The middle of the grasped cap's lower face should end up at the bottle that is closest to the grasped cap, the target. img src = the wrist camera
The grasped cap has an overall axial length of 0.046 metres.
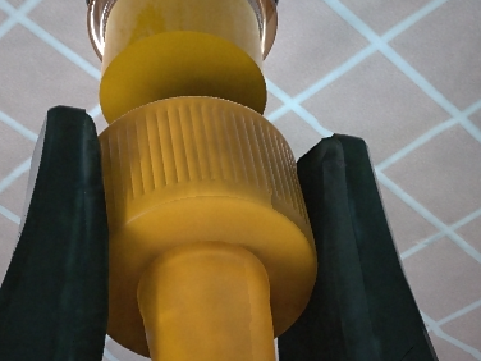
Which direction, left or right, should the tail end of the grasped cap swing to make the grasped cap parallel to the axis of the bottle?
left
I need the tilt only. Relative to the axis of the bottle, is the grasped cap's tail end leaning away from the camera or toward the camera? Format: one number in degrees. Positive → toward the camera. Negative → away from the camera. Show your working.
If it were straight, the grasped cap would be seen about 46° from end-on
It's seen about 40° from end-on
Its tail end leans 46 - 40 = 6° toward the camera, so its leading end points away from the camera
Answer: 6
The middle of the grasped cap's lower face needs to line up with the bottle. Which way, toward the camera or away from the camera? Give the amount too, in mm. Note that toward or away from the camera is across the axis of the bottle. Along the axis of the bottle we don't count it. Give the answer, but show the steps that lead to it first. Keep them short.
Leading end at [186, 186], bottle at [182, 98]
Gap along the axis ≈ 13.4 mm
Pushed straight on, it lands at [186, 123]
Its miss has a component of 24.3 px away from the camera
Scale that way ≈ 4.95 px/mm
Offset = 24.3 / 4.95 = 4.9 mm
Answer: toward, 4.9 mm
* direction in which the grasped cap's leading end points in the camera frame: [-0.08, -0.52, 0.85]
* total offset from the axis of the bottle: 4.9 mm
